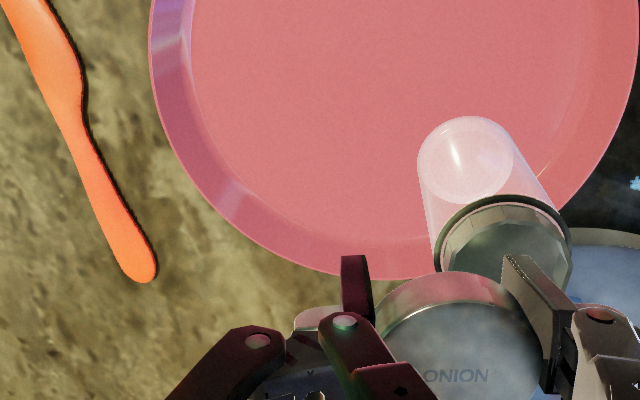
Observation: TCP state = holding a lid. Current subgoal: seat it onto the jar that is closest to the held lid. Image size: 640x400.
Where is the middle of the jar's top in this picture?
(508, 272)
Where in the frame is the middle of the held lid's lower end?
(444, 341)
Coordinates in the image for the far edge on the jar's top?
(520, 320)
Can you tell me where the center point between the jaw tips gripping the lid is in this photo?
(428, 285)
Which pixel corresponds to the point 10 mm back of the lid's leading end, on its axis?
(452, 367)
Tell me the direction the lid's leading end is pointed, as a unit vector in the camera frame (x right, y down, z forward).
[-0.01, -0.41, 0.91]
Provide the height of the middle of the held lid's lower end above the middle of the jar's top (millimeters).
29 mm
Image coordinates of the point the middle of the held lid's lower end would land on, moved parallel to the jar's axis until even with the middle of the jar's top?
(433, 278)
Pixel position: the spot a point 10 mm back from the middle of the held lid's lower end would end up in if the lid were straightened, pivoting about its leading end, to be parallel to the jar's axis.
(448, 368)
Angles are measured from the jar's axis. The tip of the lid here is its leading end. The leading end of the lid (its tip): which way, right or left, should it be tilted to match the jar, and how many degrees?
Right, 5°
